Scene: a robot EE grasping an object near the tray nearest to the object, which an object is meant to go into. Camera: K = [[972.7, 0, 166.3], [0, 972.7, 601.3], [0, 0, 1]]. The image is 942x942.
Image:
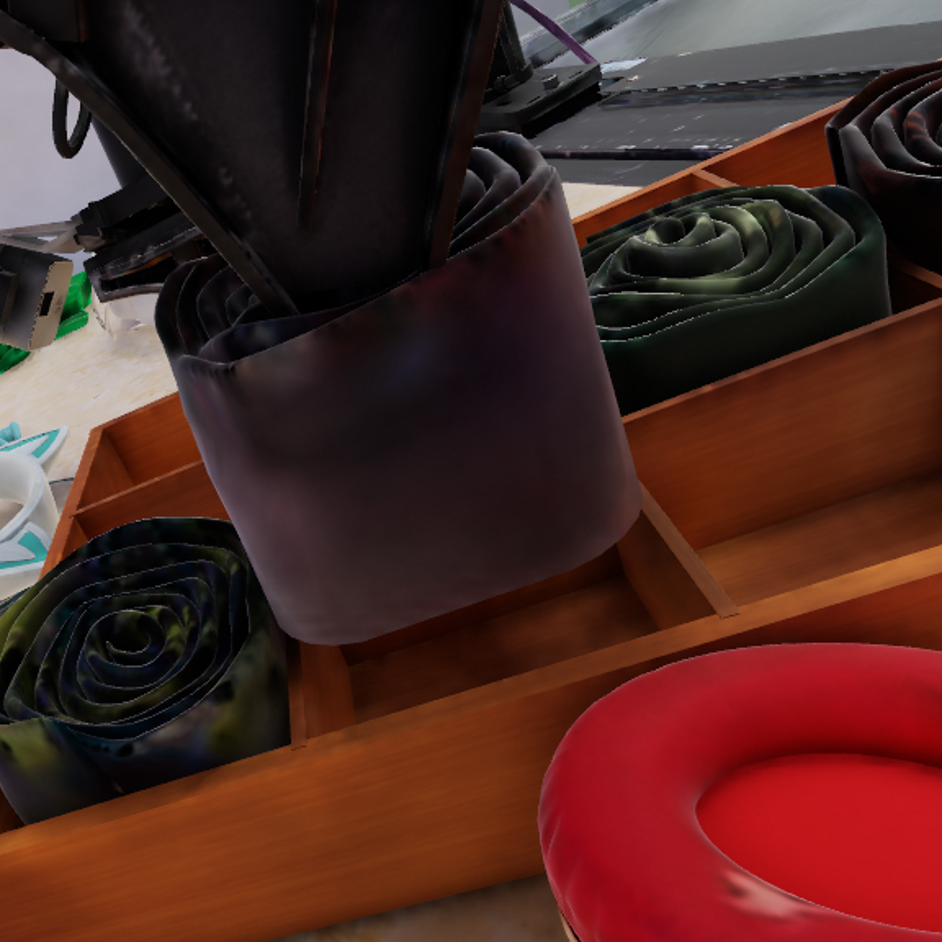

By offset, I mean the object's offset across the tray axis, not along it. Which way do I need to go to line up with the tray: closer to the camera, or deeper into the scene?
Closer to the camera.

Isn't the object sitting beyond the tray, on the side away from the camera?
Yes

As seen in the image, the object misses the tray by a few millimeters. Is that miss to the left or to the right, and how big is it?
To the left, 1.2 mm

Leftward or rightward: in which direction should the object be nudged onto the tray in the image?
Rightward
